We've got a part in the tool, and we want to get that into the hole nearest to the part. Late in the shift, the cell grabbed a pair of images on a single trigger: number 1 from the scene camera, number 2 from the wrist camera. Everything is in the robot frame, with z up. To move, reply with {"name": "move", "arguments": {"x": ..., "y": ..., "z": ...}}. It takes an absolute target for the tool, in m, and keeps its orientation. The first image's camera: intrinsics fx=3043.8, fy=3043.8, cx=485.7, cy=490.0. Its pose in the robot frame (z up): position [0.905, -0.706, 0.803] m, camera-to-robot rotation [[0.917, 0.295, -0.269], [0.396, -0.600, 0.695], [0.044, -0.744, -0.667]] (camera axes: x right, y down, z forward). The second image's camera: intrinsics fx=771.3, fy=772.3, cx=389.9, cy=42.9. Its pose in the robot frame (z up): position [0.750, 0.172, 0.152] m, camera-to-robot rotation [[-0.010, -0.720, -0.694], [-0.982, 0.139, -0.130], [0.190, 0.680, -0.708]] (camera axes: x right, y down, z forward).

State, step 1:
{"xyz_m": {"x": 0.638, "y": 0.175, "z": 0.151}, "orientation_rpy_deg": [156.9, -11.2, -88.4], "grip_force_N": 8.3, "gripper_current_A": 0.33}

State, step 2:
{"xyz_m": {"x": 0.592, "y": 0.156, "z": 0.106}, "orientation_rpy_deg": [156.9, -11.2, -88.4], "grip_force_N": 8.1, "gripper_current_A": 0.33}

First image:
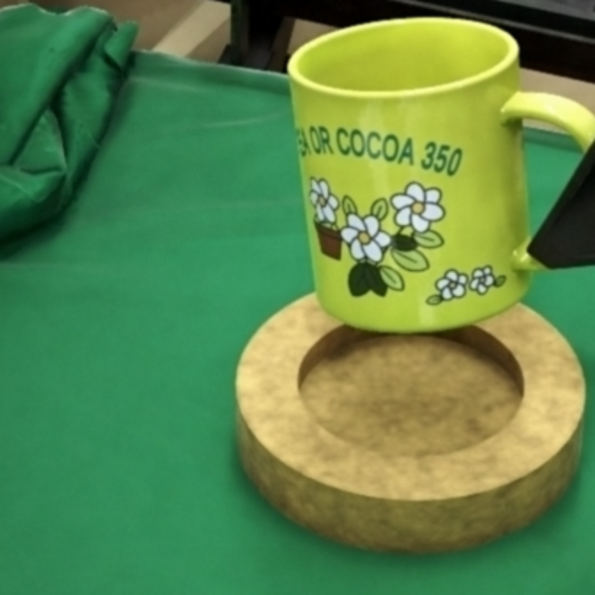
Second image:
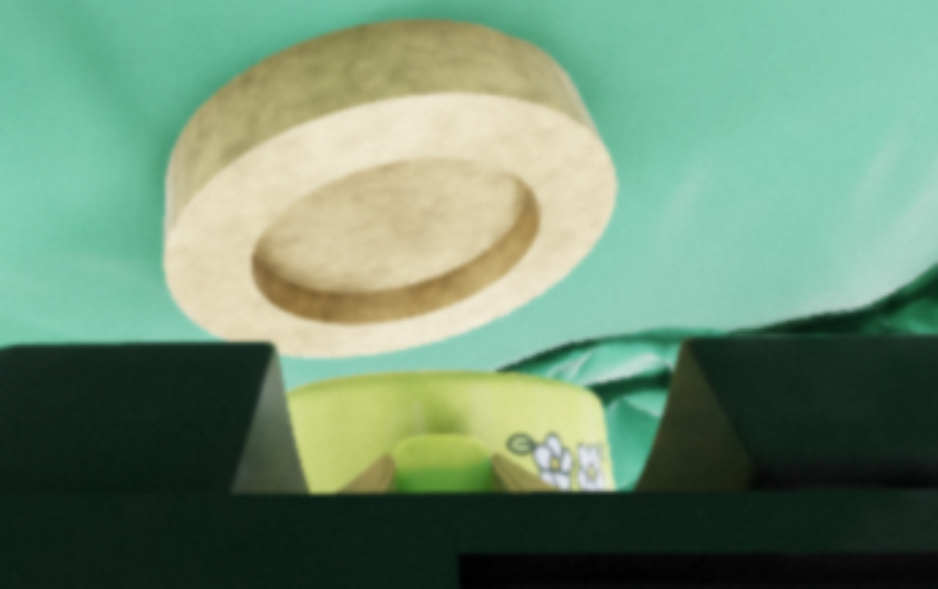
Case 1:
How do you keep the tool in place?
{"name": "move", "arguments": {"x": 0.592, "y": 0.156, "z": 0.106}}
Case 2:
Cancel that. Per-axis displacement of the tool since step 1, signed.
{"x": -0.046, "y": -0.019, "z": -0.045}
